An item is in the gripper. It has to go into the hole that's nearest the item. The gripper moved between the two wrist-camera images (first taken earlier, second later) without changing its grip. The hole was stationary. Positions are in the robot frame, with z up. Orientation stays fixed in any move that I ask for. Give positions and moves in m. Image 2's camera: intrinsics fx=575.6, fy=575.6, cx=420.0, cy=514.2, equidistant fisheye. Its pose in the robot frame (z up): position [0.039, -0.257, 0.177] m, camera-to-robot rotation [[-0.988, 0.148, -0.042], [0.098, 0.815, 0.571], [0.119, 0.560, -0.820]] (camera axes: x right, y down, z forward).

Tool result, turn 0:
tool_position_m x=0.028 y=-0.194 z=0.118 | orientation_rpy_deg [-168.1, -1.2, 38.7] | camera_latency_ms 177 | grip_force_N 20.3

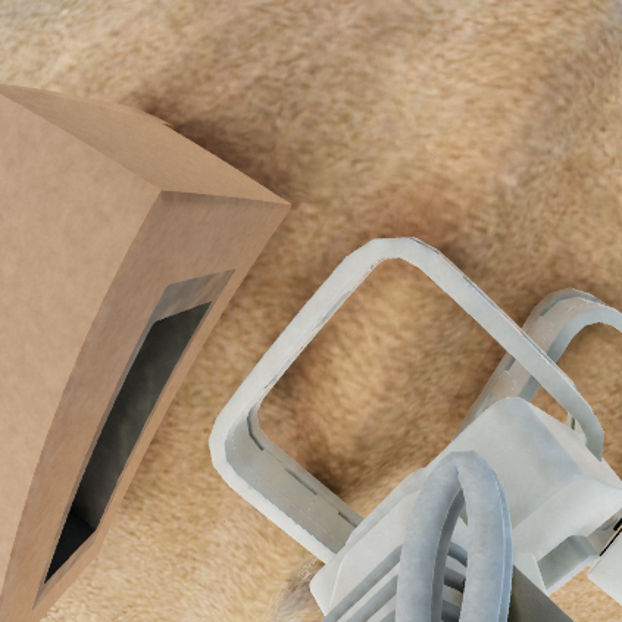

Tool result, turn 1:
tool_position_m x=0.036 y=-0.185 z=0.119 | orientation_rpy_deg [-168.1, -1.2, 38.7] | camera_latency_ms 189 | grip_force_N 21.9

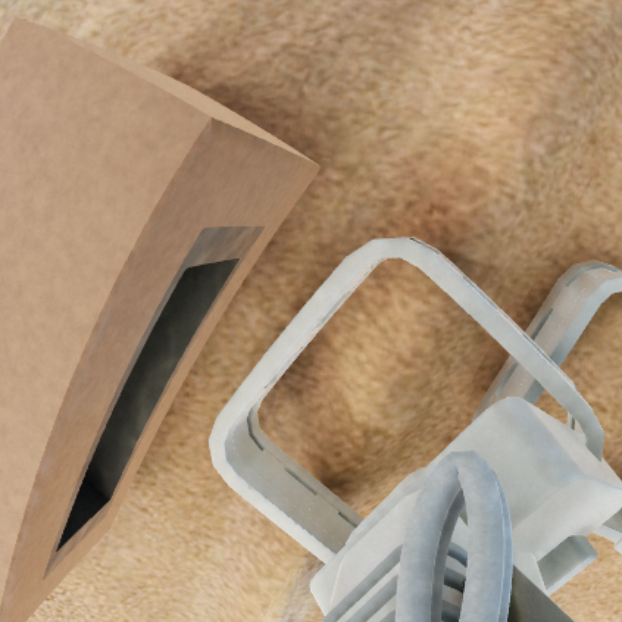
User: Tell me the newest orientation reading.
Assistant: [-168.1, -1.2, 38.7]
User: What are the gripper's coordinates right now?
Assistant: x=0.036 y=-0.185 z=0.119
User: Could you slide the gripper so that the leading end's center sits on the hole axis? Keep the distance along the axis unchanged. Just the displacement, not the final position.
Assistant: x=0.024 y=0.018 z=0.024
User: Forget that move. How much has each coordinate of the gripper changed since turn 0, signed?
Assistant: x=0.008 y=0.009 z=0.001
